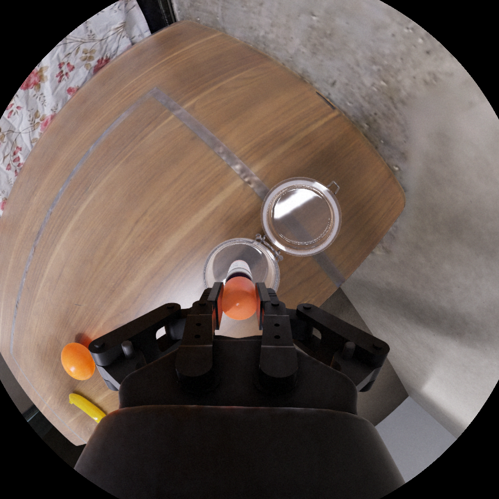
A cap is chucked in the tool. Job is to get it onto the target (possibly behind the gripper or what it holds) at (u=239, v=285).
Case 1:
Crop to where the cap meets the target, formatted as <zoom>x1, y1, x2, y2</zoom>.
<zoom>170, 240, 270, 340</zoom>
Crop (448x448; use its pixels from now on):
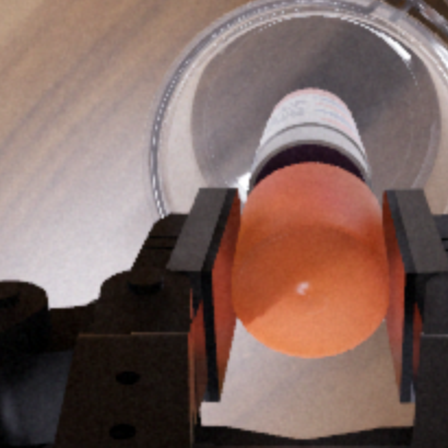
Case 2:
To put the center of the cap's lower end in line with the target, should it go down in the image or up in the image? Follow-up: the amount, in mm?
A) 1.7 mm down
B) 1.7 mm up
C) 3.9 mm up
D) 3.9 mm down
C
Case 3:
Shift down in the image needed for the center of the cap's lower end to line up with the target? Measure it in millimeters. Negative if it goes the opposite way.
-3.9
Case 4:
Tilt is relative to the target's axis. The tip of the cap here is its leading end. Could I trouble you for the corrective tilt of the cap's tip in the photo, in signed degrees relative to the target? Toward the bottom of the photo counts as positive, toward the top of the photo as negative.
+12.6°
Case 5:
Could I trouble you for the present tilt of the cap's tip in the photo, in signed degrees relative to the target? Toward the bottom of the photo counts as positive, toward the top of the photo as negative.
-12.6°
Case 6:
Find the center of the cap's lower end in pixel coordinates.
[312, 227]
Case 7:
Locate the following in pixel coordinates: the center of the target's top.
[310, 202]
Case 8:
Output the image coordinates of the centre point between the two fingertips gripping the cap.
[311, 253]
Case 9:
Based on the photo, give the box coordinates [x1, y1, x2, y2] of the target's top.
[245, 139, 374, 263]
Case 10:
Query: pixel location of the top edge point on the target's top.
[309, 138]
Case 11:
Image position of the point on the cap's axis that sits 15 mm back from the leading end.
[311, 266]
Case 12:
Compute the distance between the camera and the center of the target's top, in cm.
17.0 cm
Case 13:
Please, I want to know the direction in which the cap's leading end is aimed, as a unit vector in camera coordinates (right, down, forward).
[-0.04, -0.26, 0.97]
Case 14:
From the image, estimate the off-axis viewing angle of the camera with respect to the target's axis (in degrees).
12.8
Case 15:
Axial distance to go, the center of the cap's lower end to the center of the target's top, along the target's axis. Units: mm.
Can't tell exactly when looking along the axis: about 2 to 20 mm. A look from the side would settle it.
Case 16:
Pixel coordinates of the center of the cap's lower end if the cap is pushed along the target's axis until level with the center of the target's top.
[312, 221]
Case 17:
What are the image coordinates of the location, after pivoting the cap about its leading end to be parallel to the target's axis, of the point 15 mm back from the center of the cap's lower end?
[311, 249]
